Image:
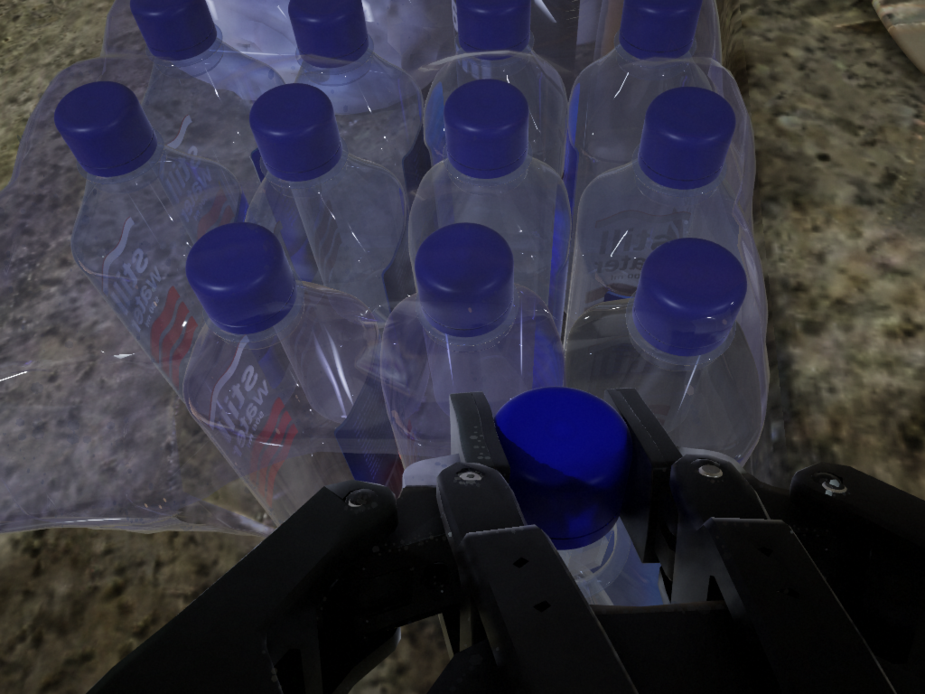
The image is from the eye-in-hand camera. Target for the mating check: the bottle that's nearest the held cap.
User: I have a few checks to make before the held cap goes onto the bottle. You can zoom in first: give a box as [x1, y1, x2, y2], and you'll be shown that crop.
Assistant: [410, 390, 670, 650]
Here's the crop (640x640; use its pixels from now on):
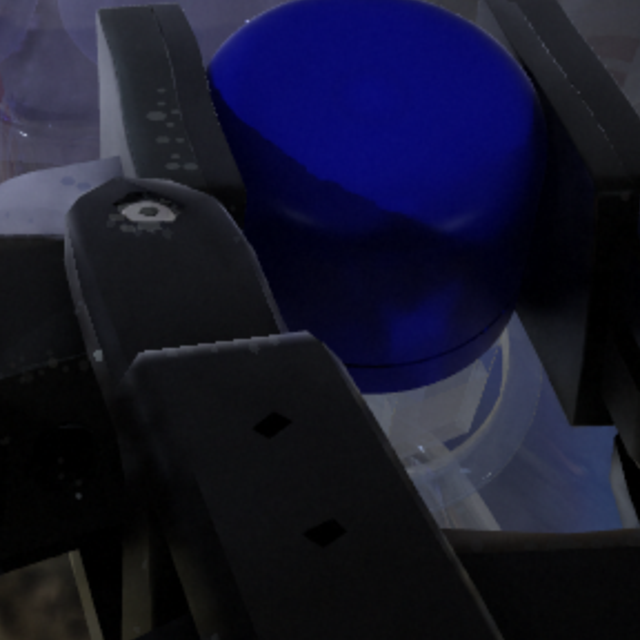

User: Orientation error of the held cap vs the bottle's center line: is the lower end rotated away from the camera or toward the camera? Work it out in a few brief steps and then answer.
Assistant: If it were straight, the held cap would be seen about 22° from end-on
It's seen about 38° from end-on
Its top leans 38 - 22 = 16° away from the camera, so its lower end points toward the camera
Final answer: Toward

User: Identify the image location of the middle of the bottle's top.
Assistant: (387, 281)

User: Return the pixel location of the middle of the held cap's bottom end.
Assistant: (353, 254)

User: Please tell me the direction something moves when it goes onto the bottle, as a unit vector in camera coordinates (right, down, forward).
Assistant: [0.05, 0.54, 0.84]

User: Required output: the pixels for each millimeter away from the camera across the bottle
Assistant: 10.4

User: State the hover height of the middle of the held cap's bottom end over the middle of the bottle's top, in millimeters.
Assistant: 5.7 mm

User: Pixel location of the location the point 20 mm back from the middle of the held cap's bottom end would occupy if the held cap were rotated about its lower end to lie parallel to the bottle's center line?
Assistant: (366, 159)

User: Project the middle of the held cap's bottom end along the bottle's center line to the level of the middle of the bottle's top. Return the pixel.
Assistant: (350, 278)

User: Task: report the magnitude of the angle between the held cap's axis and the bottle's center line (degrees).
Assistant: 16°

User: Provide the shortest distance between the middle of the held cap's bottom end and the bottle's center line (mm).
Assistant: 3.3 mm
